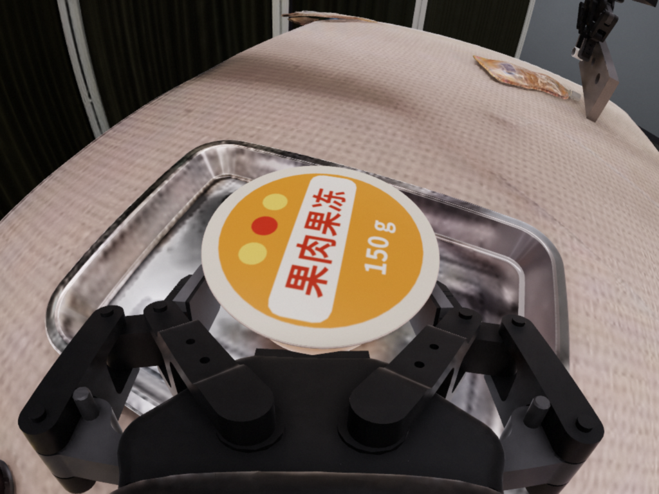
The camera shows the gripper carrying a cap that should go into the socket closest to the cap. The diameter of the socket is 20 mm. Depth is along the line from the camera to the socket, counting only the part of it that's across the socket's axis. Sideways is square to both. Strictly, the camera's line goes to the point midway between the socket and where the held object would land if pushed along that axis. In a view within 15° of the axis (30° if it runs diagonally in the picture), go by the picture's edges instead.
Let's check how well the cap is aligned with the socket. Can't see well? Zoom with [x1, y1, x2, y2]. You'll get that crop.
[540, 0, 640, 100]
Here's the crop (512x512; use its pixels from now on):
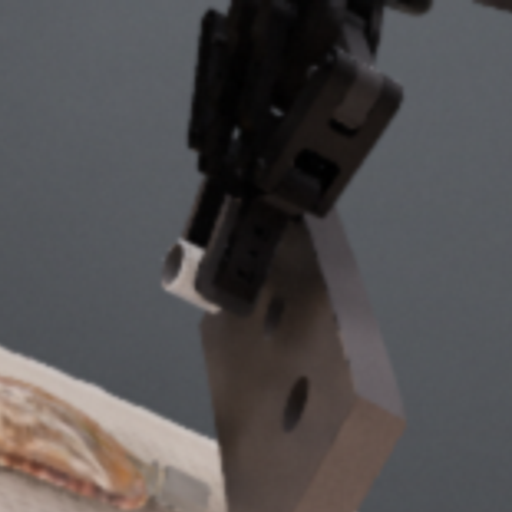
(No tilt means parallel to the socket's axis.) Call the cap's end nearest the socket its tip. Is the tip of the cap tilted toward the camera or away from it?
away
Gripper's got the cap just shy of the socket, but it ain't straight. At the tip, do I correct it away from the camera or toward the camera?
Toward
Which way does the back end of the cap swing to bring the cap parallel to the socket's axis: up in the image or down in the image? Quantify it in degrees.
2° down
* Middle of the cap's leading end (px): (223,289)
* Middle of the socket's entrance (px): (274,313)
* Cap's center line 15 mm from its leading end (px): (186,271)
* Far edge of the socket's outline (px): (267,310)
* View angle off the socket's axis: 74°
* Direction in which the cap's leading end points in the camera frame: [0.95, 0.29, -0.13]
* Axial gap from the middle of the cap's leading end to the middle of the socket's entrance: 19.8 mm
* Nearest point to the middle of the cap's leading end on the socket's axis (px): (223,288)
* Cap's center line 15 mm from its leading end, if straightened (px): (184,271)
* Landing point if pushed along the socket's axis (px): (274,314)
